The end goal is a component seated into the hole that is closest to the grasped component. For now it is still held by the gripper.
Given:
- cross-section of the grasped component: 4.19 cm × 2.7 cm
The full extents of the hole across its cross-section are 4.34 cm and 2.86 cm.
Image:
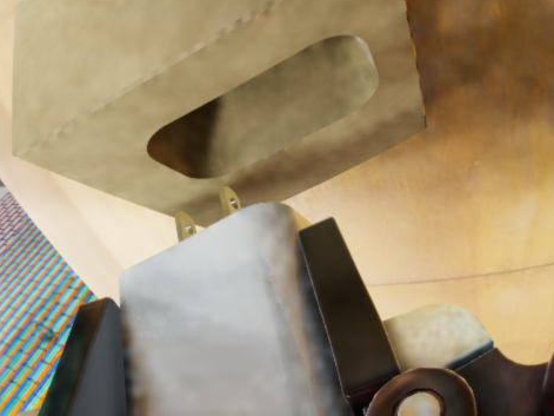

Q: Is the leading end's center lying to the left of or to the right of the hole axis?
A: Left
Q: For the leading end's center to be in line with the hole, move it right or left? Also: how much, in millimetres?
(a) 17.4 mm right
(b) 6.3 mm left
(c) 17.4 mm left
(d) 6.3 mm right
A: a
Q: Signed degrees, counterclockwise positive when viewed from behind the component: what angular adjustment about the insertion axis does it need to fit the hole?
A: -3.9
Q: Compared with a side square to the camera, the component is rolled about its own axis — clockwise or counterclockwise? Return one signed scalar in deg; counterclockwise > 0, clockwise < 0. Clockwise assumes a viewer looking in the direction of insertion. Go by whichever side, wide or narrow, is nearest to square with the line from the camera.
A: 28.8
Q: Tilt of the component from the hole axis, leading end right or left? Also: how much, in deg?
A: 0.3° right
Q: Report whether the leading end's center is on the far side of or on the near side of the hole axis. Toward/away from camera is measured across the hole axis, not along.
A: Far side
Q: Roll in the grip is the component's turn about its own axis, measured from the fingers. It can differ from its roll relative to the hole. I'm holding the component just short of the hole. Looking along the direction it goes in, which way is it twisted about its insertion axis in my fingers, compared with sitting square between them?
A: Counterclockwise
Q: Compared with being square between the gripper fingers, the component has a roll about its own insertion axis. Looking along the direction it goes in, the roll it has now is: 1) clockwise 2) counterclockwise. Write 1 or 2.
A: 2
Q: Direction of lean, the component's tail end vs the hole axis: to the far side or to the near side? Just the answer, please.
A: Near side
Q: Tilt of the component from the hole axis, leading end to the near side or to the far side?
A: Far side
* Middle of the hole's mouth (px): (268, 119)
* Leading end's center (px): (205, 202)
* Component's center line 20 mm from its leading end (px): (221, 277)
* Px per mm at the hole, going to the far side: 2.7
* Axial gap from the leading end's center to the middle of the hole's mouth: 1.5 mm
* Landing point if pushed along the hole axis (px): (203, 196)
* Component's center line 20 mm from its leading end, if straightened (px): (225, 283)
